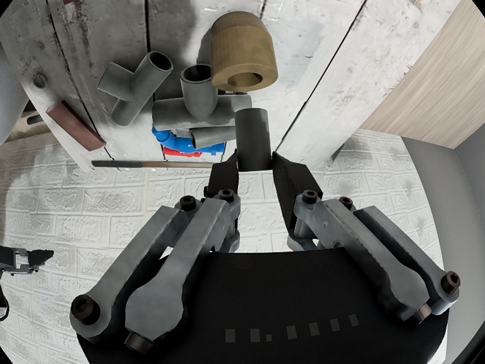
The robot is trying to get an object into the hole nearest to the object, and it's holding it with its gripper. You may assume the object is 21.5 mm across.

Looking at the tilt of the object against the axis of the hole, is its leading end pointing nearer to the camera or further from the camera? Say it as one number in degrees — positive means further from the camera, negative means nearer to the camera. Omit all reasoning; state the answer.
0.5
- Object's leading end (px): [250, 112]
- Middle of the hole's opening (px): [245, 80]
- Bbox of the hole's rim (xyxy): [227, 72, 262, 87]
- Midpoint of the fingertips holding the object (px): [253, 153]
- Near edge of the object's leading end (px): [250, 107]
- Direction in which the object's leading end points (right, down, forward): [-0.07, -1.00, -0.06]
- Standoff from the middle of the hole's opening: 24.0 mm
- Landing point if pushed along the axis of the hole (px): [247, 79]
